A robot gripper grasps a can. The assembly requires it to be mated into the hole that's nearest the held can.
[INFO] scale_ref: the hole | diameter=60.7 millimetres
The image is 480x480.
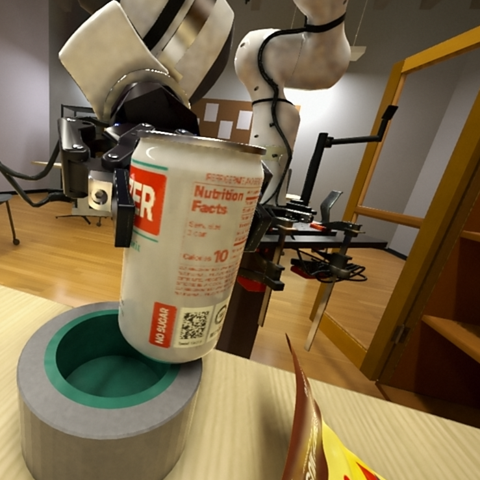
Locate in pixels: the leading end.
(167, 331)
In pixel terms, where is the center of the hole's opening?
(116, 346)
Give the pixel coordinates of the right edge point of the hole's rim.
(172, 352)
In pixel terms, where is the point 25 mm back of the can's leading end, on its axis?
(173, 295)
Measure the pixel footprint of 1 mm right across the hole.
1.9
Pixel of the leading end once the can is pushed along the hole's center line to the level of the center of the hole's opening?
(166, 337)
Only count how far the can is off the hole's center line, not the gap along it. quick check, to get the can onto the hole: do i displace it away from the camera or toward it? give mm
toward the camera, 11.9 mm
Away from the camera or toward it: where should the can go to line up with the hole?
Toward it
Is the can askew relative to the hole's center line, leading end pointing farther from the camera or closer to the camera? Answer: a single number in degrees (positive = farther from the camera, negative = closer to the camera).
4.6
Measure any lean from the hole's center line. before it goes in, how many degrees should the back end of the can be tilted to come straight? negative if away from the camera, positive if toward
-4.6°
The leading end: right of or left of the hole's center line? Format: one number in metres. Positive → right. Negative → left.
0.0270
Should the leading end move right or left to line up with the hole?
left
